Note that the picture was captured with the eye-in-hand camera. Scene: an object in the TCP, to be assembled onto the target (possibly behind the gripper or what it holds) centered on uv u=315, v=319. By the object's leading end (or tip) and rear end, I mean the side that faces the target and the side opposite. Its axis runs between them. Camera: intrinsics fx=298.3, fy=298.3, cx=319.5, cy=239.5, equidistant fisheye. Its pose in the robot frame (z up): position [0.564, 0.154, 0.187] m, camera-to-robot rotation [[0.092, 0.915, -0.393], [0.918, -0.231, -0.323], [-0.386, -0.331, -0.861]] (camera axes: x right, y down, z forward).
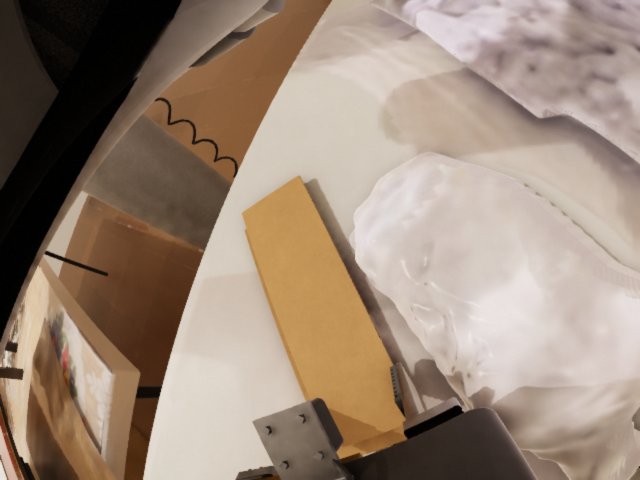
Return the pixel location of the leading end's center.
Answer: [315, 301]
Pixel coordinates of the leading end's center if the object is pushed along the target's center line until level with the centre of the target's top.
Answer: [316, 302]
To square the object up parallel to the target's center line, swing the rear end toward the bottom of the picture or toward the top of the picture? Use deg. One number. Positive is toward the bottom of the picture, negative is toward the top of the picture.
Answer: -1
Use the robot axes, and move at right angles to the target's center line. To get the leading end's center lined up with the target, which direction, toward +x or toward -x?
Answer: +x
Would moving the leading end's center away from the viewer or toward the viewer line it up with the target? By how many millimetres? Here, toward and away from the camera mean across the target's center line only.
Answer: toward, 2.8 mm
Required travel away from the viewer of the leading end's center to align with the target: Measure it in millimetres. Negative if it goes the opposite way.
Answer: -2.8
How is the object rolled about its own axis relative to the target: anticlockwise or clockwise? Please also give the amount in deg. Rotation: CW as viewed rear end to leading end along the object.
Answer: 0°
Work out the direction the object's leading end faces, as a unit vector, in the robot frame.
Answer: [-0.02, -0.01, -1.00]
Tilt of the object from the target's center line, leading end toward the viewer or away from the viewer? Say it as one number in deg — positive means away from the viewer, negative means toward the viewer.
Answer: 1
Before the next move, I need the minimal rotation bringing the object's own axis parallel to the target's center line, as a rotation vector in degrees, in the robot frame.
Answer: [1, -1, 0]
